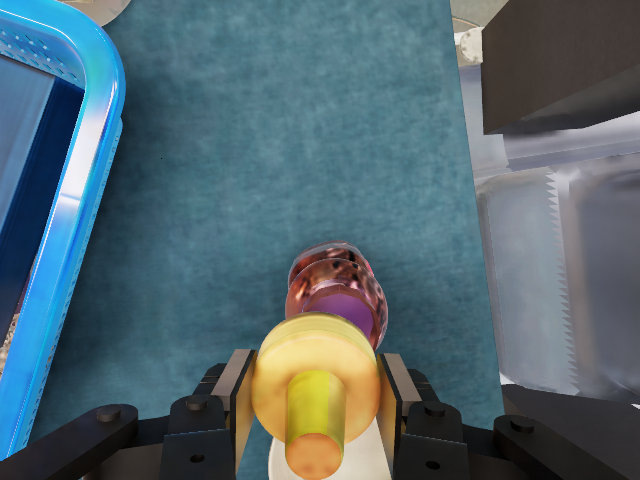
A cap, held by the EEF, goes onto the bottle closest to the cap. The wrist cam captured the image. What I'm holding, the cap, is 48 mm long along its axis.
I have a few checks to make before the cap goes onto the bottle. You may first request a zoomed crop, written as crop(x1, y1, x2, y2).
crop(210, 210, 480, 480)
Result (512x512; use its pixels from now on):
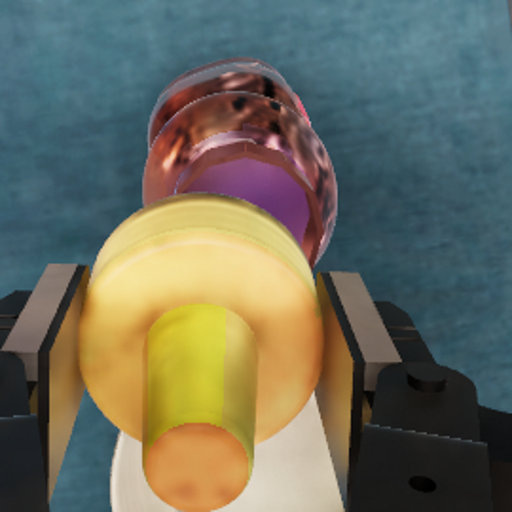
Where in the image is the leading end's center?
[202, 294]
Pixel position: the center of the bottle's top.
[244, 229]
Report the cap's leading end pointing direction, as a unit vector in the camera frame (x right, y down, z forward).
[0.01, -0.21, 0.98]
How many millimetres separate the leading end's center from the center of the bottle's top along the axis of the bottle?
35.1 mm
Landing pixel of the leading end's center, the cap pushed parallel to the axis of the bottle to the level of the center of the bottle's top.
[203, 241]
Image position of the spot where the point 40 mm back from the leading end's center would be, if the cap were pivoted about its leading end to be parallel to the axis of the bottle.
[199, 392]
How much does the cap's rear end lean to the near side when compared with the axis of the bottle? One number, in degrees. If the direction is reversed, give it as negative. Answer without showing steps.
-8
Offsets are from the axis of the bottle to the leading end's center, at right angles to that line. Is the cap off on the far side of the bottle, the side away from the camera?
Yes
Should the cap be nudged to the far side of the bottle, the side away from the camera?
No
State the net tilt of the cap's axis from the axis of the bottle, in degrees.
8°
